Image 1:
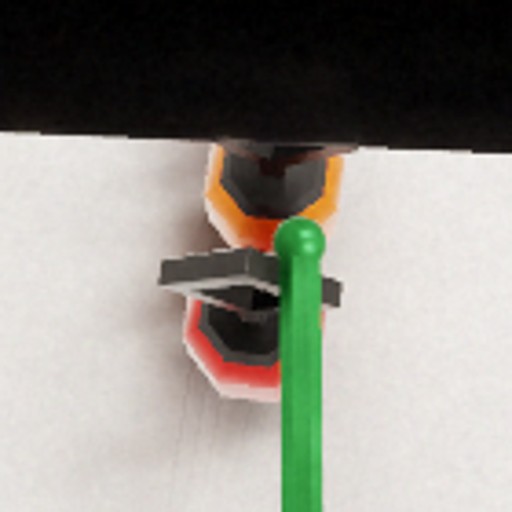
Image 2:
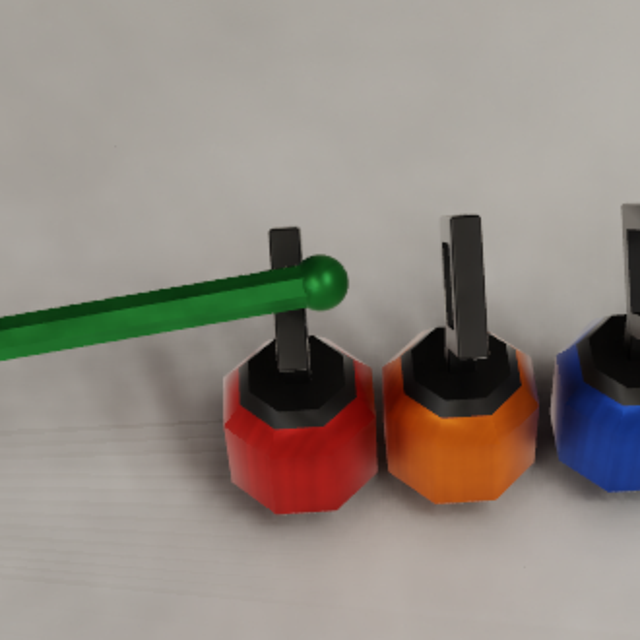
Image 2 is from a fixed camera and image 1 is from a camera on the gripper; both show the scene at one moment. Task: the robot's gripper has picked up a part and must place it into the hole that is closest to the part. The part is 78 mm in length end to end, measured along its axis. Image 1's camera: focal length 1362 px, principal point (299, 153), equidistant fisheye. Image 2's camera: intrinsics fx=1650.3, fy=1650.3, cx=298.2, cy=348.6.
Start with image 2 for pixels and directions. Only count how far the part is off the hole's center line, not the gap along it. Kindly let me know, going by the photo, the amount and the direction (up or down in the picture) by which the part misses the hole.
Up, 1 mm
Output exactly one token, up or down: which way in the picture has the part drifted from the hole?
up
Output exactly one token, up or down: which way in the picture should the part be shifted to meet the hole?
down
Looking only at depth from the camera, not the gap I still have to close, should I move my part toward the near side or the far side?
Toward the far side.
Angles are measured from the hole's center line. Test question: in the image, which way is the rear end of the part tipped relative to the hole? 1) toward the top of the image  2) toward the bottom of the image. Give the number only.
2
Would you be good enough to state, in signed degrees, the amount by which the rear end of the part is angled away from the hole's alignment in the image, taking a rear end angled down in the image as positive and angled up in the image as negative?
+6.0°
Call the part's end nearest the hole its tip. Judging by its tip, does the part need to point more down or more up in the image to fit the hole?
down
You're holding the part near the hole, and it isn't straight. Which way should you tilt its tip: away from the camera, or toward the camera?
toward
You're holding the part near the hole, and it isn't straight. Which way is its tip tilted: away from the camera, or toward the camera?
away
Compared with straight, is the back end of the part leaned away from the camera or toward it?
Toward the camera
